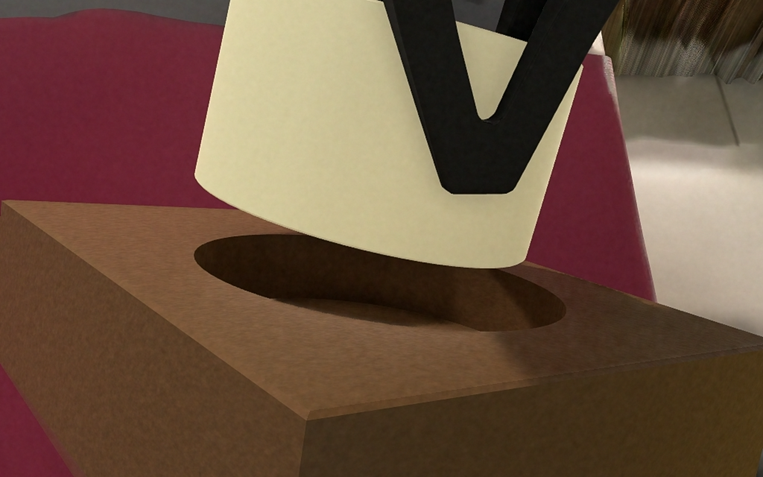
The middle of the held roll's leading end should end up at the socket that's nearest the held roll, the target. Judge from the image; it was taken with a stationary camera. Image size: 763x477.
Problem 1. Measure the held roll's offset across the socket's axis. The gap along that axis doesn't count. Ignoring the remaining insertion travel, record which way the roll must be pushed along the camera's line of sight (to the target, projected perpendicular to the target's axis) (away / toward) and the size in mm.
Toward, 10.7 mm
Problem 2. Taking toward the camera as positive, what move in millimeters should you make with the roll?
10.7 mm
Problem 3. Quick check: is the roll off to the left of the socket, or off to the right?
It's off to the left.
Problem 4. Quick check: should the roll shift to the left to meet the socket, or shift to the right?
It should shift to the right.
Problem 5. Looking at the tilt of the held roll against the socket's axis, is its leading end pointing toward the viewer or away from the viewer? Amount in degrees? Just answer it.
away, 3 degrees
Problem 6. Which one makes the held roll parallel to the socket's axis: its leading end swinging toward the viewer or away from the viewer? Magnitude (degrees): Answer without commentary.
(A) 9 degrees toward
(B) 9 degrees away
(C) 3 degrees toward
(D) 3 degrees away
C
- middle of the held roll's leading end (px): [362, 211]
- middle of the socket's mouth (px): [381, 273]
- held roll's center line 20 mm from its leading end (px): [381, 134]
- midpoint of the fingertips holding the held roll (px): [467, 187]
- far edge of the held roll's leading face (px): [369, 187]
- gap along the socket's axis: 13.1 mm
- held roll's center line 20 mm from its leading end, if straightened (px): [374, 132]
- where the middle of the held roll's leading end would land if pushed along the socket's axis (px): [355, 261]
